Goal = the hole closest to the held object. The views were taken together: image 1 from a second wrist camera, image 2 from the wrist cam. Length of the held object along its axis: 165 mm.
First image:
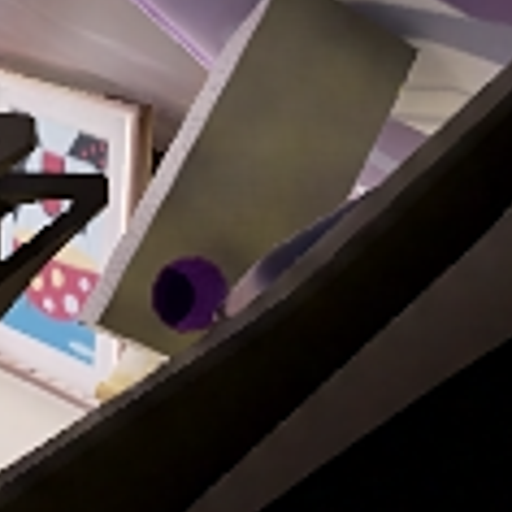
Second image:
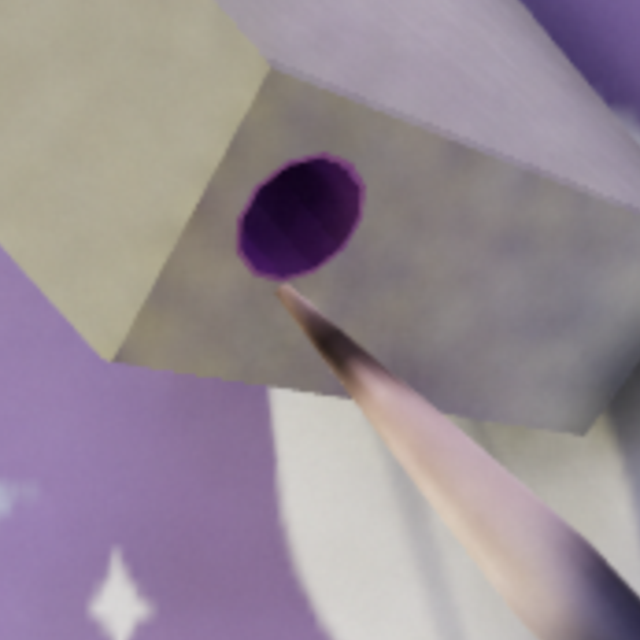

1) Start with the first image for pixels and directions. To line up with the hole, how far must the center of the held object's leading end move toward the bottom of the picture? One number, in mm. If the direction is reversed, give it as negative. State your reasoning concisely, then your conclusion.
Leading end at (216, 316), hole at (190, 294)
Gap along the axis ≈ 1.9 mm
Pushed straight in, it lands at (213, 316)
Its miss has a component of 22.1 px toward the bottom of the picture
Scale that way ≈ 8.28 px/mm
Offset = 22.1 / 8.28 = 2.7 mm
Answer: -2.7
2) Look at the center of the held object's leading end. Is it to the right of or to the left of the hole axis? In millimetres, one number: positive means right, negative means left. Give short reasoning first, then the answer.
Leading end at (216, 316), hole at (190, 294)
Gap along the axis ≈ 1.9 mm
Pushed straight in, it lands at (213, 316)
Its miss has a component of 23.4 px right
Scale that way ≈ 8.35 px/mm
Offset = 23.4 / 8.35 = 2.8 mm
Answer: 2.8
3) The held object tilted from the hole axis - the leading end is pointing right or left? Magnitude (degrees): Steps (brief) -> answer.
Leading end at (216, 316)
10 mm back along its center line: (246, 300)
If it were straight, that would be at (231, 316)
The difference has a component of 15.2 px right
At about 8.94 px/mm, that's 15.2 / 8.94 = 1.7 mm
Its back end leans asin(1.7 / 10) = 10° that way, so its leading end points left
Answer: left, 10°
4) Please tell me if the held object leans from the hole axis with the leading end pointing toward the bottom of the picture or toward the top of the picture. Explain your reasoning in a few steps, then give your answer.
Leading end at (216, 316)
10 mm back along its center line: (246, 300)
If it were straight, that would be at (231, 316)
The difference has a component of 16.8 px toward the top of the picture
At about 8.98 px/mm, that's 16.8 / 8.98 = 1.9 mm
Its back end leans asin(1.9 / 10) = 11° that way, so its leading end points toward the bottom of the picture
Answer: down
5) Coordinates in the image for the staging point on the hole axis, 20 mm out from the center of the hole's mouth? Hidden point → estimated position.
(219, 291)
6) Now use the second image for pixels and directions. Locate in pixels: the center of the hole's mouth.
(301, 219)
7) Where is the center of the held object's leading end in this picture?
(281, 289)
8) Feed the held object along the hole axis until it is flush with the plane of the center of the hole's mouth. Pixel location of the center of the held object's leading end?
(259, 264)
